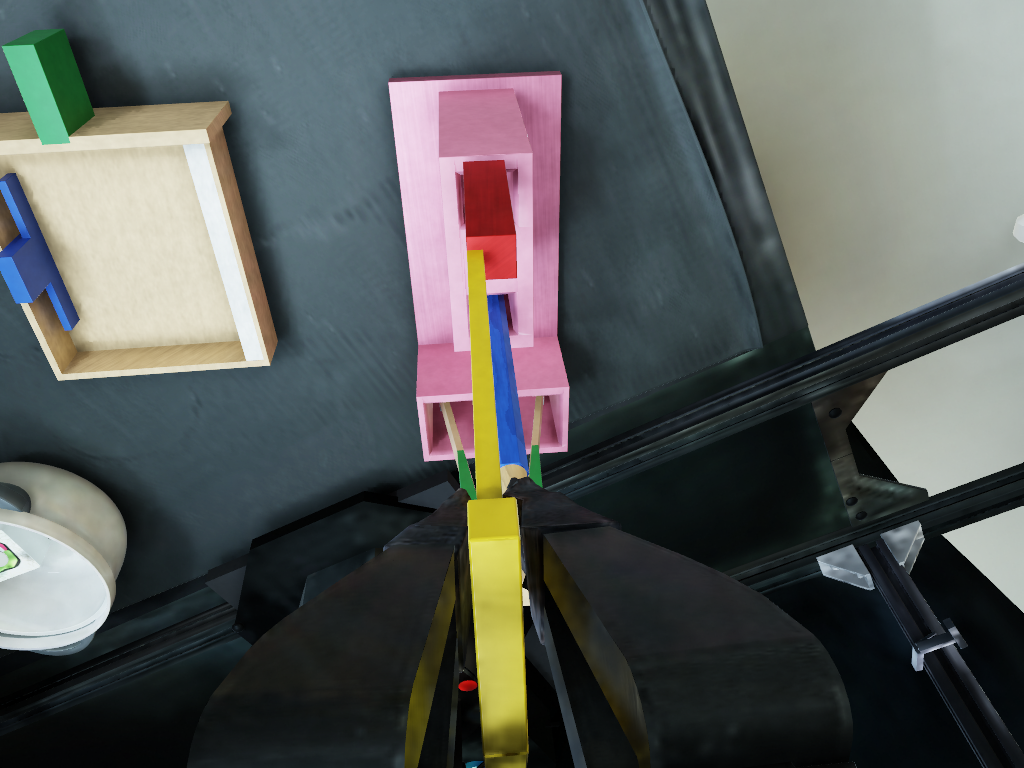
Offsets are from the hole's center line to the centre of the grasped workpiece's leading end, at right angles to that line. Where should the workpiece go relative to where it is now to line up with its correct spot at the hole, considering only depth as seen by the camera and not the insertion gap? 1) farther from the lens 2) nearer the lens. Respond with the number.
1
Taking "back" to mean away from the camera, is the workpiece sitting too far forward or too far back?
too far forward
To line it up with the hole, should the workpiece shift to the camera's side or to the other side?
the other side
